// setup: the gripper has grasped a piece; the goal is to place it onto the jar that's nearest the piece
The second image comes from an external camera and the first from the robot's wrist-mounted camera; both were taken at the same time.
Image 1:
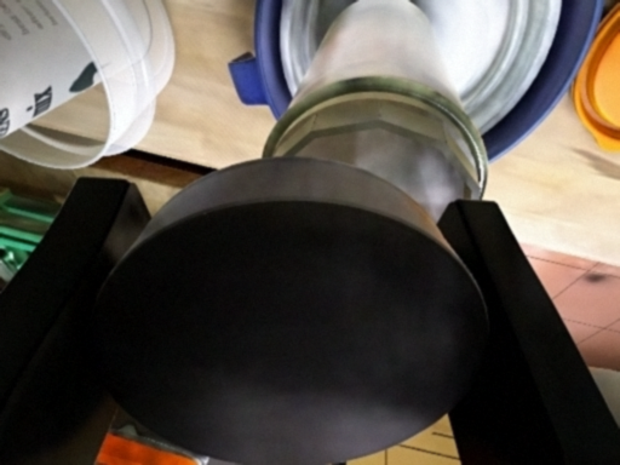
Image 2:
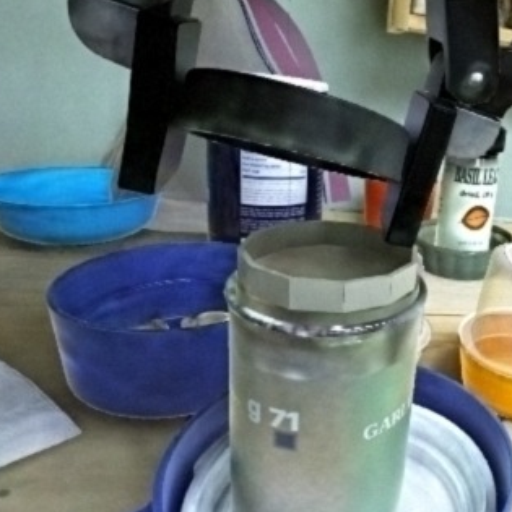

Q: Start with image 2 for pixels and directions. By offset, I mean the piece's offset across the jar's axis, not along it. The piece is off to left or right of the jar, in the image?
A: Left

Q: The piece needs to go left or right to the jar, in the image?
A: Right

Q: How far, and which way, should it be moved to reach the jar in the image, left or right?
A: 10 mm right

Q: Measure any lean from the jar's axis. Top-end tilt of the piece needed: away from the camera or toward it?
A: The top end needs tilting 15° toward the camera.

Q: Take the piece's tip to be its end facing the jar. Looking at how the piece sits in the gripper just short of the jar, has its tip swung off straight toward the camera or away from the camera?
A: Its tip has swung 15° toward the camera.

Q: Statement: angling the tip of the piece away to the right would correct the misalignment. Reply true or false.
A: true

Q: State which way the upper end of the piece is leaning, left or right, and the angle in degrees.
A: Right, 10 degrees

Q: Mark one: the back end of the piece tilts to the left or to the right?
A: right

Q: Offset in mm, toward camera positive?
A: 1 mm

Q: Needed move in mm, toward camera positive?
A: -1 mm
